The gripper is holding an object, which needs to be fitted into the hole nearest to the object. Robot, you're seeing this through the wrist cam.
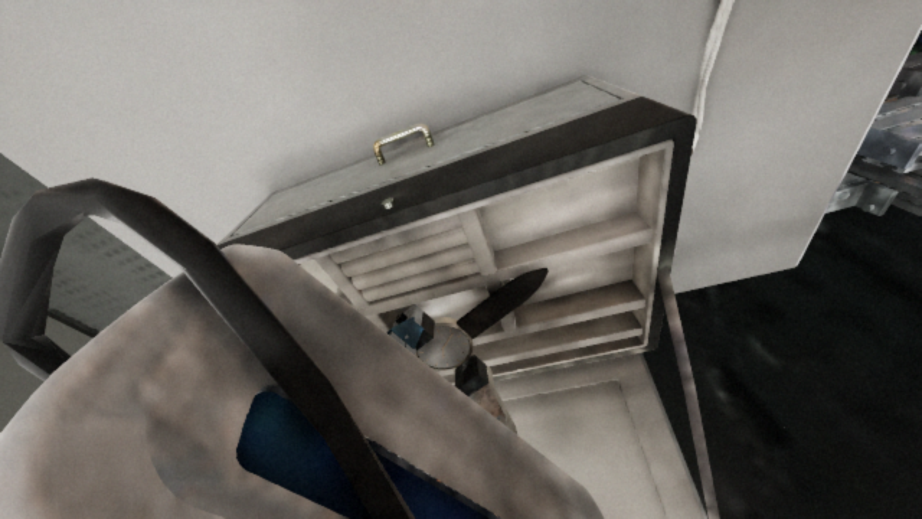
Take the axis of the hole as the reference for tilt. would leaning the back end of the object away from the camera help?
yes
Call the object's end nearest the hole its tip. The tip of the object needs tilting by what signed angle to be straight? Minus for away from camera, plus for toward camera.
+15°
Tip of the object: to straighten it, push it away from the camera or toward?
Toward
